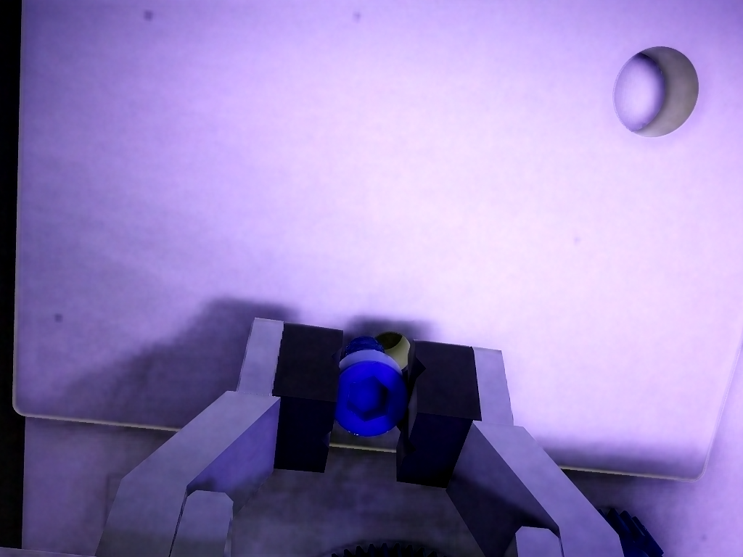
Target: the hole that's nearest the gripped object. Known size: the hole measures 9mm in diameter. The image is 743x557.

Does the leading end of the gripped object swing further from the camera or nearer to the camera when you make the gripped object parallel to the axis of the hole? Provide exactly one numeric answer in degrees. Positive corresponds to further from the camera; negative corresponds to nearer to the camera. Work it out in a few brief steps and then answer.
Leading end at (364, 355)
20 mm back along its center line: (368, 383)
If it were straight, that would be at (371, 397)
The difference has a component of 13.4 px nearer to the camera
At about 5.3 px/mm, that's 13.4 / 5.3 = 2.5 mm
Its rear end leans asin(2.5 / 20) = 7° that way, so its leading end points further from the camera
Final answer: -7

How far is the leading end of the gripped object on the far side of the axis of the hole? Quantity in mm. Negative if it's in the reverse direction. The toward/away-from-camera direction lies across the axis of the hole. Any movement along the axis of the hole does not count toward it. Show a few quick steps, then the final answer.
Leading end at (364, 355), hole at (389, 353)
Gap along the axis ≈ 3.3 mm
Pushed straight in, it lands at (363, 350)
Its miss has a component of 8.4 px nearer to the camera
Scale that way ≈ 4.53 px/mm
Offset = 8.4 / 4.53 = 1.9 mm
Final answer: -1.9

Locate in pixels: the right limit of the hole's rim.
(410, 348)

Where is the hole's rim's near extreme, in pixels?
(385, 332)

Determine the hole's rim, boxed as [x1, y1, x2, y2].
[367, 332, 411, 373]

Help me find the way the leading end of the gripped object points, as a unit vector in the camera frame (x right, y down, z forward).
[-0.04, -0.13, 0.99]
